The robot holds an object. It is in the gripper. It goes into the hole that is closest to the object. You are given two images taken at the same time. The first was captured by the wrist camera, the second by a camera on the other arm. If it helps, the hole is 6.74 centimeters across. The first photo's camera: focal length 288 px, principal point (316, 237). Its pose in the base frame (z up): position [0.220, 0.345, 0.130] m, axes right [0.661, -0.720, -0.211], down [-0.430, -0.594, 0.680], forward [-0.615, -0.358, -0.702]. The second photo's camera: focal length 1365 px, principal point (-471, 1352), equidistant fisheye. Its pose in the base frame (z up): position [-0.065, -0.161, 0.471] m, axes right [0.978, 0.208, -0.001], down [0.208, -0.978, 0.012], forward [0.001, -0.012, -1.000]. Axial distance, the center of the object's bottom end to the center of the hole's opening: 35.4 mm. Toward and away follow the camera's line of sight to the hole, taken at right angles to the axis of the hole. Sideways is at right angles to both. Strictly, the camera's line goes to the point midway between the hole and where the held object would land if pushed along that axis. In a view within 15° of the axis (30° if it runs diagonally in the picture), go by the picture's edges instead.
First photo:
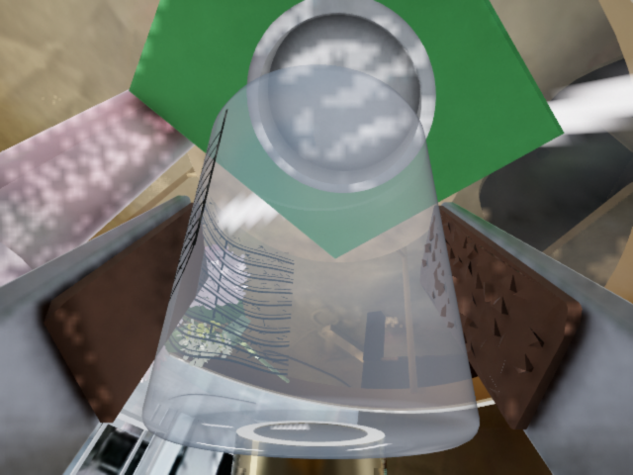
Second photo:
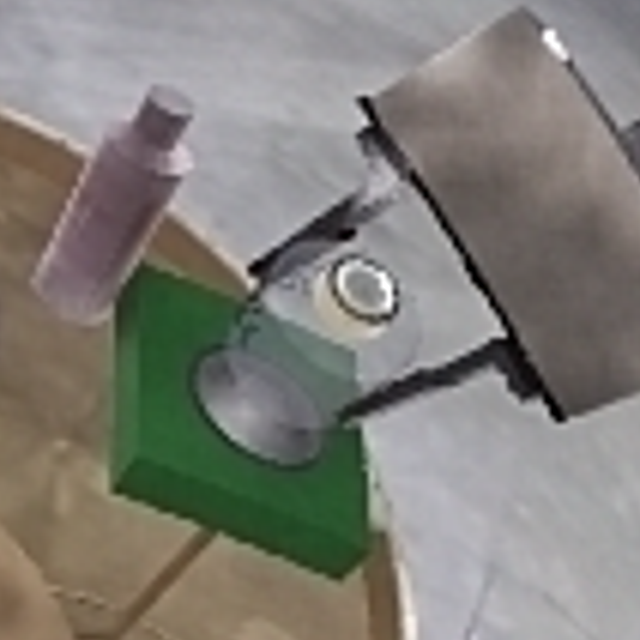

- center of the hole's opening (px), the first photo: (335, 115)
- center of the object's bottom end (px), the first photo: (317, 157)
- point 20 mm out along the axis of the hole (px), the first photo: (326, 135)
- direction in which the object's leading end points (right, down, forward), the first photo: [0.02, -0.90, 0.44]
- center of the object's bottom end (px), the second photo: (292, 364)
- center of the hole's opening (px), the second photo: (260, 406)
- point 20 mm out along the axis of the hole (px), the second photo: (279, 382)
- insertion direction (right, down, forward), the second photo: [0.00, -0.01, 1.00]
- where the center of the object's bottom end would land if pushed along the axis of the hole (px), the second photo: (259, 406)
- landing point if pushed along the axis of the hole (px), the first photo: (335, 116)

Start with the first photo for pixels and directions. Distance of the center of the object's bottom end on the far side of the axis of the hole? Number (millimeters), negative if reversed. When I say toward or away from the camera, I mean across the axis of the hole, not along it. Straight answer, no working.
0.6

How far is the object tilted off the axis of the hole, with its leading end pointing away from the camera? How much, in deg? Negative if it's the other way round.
-15.5

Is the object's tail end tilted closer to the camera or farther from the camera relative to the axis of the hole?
farther

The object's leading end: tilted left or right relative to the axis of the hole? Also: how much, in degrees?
left, 16.6°
